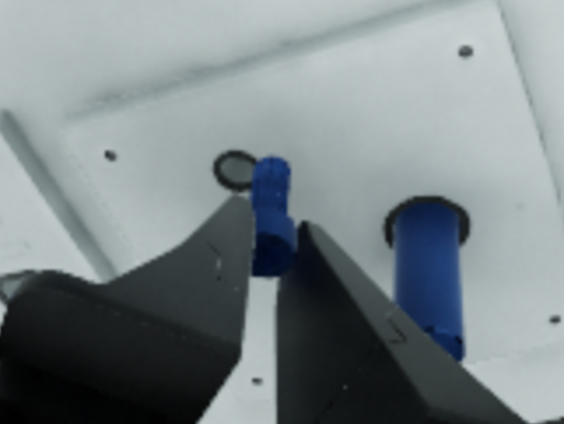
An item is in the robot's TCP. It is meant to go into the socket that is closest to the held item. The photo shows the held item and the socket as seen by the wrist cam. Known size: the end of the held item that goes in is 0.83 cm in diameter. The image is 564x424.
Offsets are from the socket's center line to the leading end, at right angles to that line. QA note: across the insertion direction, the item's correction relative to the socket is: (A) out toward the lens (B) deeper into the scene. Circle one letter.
B
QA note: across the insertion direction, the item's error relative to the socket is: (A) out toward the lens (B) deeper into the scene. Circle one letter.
A
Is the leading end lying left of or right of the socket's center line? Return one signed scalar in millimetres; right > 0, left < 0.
8
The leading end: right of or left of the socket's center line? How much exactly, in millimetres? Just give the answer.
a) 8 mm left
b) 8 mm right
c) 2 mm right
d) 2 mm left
b
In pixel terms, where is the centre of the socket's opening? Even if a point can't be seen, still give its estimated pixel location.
[238, 171]
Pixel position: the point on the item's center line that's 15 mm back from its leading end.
[268, 213]
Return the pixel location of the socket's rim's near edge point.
[241, 157]
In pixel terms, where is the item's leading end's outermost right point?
[290, 173]
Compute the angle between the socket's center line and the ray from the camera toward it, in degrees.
40
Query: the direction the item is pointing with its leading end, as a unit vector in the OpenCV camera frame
[0.08, -0.49, 0.87]
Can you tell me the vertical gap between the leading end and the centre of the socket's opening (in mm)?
11
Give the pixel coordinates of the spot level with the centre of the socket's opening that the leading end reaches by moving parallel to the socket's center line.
[278, 141]
